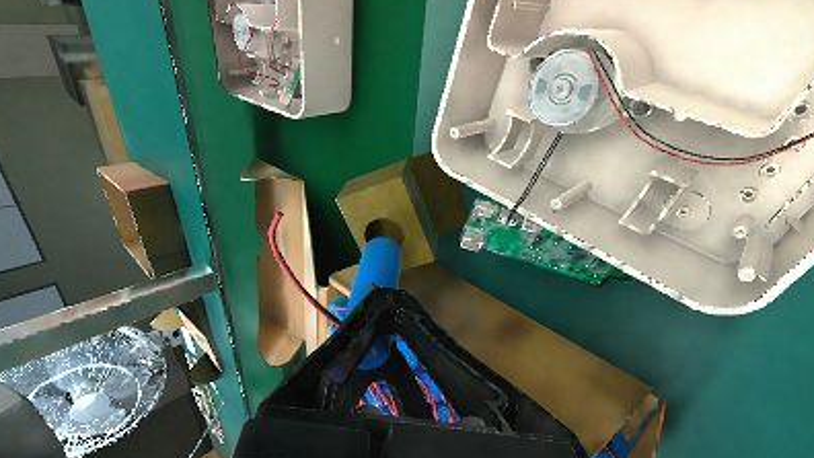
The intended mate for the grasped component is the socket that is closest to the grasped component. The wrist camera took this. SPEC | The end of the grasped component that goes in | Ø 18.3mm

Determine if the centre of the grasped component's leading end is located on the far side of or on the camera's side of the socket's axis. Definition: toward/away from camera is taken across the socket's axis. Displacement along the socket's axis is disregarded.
Far side
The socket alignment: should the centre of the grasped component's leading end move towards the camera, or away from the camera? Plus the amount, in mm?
Towards, 5.5 mm
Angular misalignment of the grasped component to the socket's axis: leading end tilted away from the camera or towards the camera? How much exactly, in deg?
Away, 1.1 degrees
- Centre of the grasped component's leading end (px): (382, 253)
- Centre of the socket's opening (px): (384, 236)
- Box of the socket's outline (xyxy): [364, 218, 403, 253]
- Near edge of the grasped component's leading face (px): (387, 237)
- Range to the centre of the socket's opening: 18.8 cm
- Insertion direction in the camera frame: [0.17, -0.53, 0.83]
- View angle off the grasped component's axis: 30.2 degrees
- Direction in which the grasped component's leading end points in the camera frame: [0.12, -0.53, 0.84]
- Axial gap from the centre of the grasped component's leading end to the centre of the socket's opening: 6.5 mm
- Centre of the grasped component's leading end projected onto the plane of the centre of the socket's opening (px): (384, 247)
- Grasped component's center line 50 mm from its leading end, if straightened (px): (361, 321)
